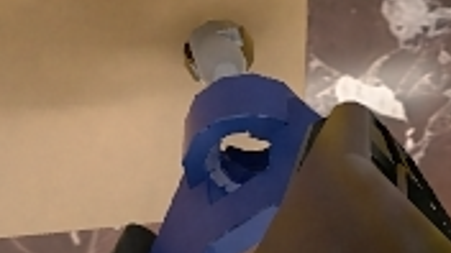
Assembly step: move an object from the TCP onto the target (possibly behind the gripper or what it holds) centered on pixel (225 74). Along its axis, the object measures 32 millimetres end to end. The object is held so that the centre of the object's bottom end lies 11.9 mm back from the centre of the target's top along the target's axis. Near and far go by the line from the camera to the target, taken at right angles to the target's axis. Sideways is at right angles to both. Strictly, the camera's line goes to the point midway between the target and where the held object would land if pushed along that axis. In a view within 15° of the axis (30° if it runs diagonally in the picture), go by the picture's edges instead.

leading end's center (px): (246, 122)
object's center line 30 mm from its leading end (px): (250, 246)
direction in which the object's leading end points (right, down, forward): [-0.01, -0.51, 0.86]
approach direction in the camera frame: [-0.16, -0.33, 0.93]
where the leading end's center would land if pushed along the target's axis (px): (235, 95)
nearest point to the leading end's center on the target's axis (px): (235, 100)
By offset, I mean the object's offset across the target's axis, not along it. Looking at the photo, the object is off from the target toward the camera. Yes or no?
No
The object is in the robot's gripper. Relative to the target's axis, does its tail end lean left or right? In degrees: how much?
left, 12°
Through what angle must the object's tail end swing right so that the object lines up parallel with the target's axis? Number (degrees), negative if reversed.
12
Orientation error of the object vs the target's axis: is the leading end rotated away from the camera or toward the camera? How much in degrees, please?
toward, 7°
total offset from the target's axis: 5 mm
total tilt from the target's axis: 14°
